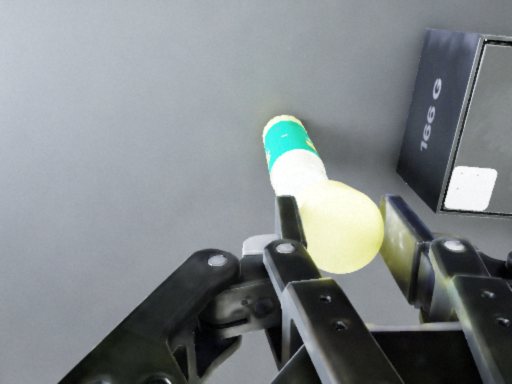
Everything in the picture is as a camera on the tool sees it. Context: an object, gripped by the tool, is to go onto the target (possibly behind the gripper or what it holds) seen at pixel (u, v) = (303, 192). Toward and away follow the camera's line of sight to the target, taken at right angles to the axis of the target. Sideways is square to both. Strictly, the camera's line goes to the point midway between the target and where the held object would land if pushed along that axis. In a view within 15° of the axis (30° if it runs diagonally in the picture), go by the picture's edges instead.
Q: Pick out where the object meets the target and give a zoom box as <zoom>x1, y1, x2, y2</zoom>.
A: <zoom>200, 120, 400, 320</zoom>
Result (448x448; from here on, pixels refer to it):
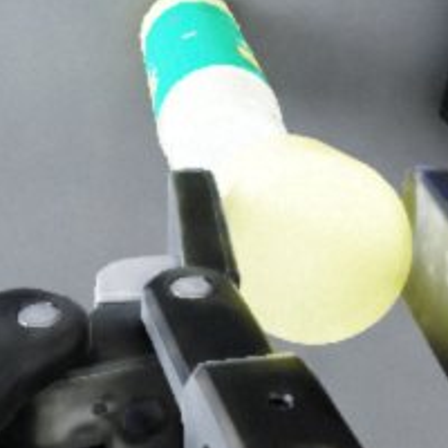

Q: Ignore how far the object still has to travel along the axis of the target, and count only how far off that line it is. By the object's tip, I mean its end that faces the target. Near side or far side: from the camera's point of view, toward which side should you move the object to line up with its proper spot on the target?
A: Far side

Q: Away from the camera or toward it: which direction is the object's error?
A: Toward the camera.

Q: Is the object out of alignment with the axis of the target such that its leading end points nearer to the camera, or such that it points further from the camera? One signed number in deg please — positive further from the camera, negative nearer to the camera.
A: 14

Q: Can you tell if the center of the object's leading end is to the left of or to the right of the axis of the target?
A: right

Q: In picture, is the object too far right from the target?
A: Yes

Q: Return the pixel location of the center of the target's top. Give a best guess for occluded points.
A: (232, 163)

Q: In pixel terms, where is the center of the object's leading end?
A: (285, 219)

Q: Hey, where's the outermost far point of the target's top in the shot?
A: (251, 211)

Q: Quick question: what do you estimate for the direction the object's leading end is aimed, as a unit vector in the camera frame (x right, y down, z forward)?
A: [-0.02, -0.11, 0.99]

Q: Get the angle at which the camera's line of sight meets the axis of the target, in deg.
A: 23°

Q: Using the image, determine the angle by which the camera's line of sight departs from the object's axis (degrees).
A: 14°

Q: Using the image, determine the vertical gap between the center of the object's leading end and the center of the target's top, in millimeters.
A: 39.1 mm

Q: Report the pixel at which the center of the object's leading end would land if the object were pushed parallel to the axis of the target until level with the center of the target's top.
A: (253, 144)
